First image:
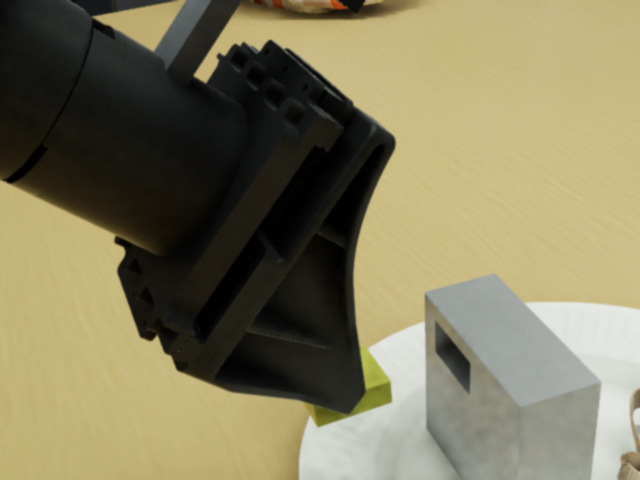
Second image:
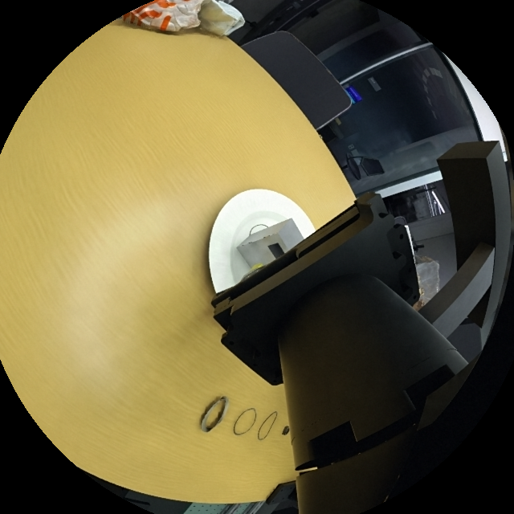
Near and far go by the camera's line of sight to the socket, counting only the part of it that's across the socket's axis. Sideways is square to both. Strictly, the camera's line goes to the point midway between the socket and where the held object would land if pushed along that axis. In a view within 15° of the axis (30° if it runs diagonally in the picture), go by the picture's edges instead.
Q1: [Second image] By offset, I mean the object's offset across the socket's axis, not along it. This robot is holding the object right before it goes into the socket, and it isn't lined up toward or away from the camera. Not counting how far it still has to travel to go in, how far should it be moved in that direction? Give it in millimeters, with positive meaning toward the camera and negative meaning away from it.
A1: -2 mm
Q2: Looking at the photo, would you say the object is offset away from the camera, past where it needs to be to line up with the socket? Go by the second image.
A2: No
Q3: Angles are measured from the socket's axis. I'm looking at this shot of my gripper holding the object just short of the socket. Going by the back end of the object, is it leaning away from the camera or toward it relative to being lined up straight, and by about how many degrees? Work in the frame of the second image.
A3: Away from the camera, 2°
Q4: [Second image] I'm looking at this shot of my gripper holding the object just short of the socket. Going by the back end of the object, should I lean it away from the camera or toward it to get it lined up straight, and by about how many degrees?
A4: Toward the camera, 2°
